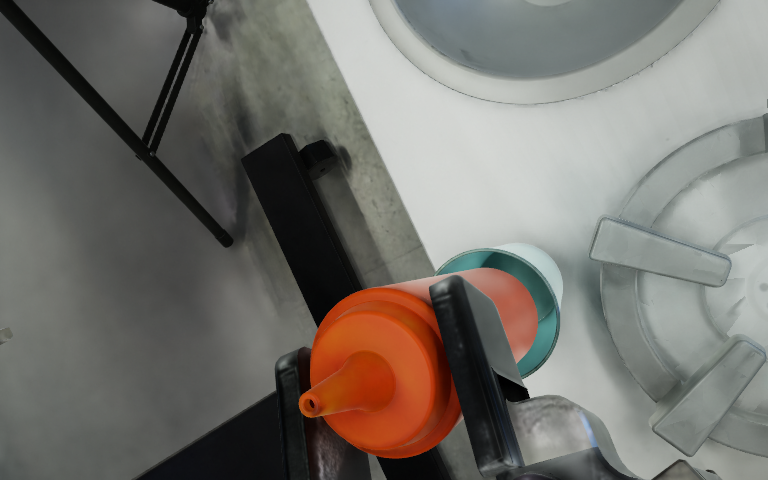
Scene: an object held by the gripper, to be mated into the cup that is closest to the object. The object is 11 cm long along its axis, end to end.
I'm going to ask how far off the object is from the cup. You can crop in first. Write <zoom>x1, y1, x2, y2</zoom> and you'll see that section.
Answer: <zoom>300, 140, 640, 480</zoom>
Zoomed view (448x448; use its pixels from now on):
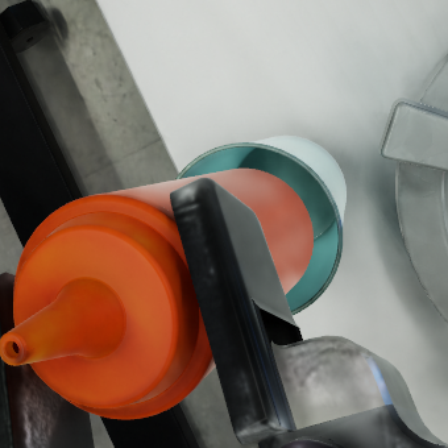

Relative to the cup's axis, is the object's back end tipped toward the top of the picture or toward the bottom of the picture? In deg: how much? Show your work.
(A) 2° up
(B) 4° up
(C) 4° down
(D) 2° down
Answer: Leading end at [246, 234]
50 mm back along its center line: [181, 268]
If it were straight, that would be at [195, 289]
The difference has a component of 18.7 px toward the top of the picture
At about 5.01 px/mm, that's 18.7 / 5.01 = 3.7 mm
Its back end leans asin(3.7 / 50) = 4° that way, so its leading end points toward the bottom of the picture
Answer: B

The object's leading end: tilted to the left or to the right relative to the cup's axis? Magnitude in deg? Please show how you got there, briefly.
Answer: Leading end at [246, 234]
50 mm back along its center line: [181, 268]
If it were straight, that would be at [195, 289]
The difference has a component of 14.0 px to the left
At about 4.99 px/mm, that's 14.0 / 4.99 = 2.8 mm
Its back end leans asin(2.8 / 50) = 3° that way, so its leading end points to the right
Answer: Right, 3°
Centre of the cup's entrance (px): [247, 233]
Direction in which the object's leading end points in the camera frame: [0.41, -0.01, 0.91]
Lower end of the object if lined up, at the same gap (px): [245, 236]
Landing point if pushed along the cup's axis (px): [248, 232]
